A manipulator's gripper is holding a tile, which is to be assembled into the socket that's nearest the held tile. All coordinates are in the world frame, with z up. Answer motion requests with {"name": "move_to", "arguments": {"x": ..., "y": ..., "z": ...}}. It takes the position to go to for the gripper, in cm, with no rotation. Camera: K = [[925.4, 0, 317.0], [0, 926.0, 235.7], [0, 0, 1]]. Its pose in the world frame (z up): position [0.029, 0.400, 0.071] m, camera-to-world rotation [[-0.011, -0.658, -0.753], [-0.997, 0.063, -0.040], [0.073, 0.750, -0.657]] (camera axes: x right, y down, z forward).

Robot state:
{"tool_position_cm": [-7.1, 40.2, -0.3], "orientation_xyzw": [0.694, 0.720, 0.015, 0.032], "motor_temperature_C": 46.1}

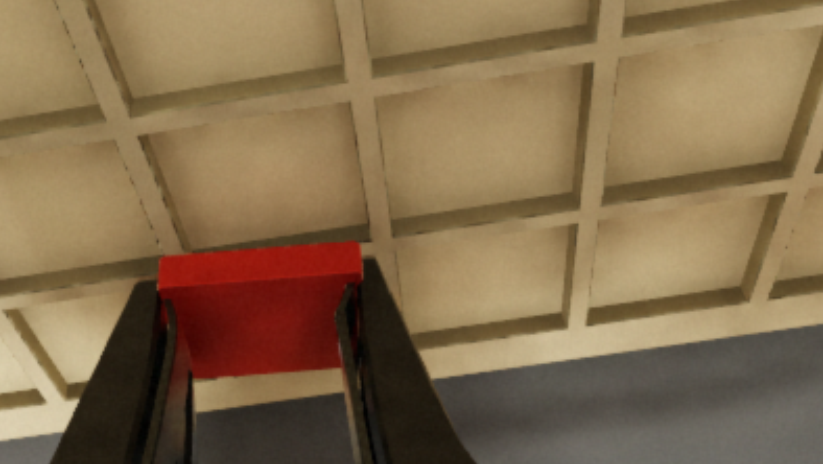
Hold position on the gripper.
{"name": "move_to", "arguments": {"x": -7.1, "y": 40.2, "z": -0.3}}
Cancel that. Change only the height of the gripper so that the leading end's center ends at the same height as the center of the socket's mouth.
{"name": "move_to", "arguments": {"x": -7.1, "y": 40.2, "z": -1.3}}
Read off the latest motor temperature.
46.1 C
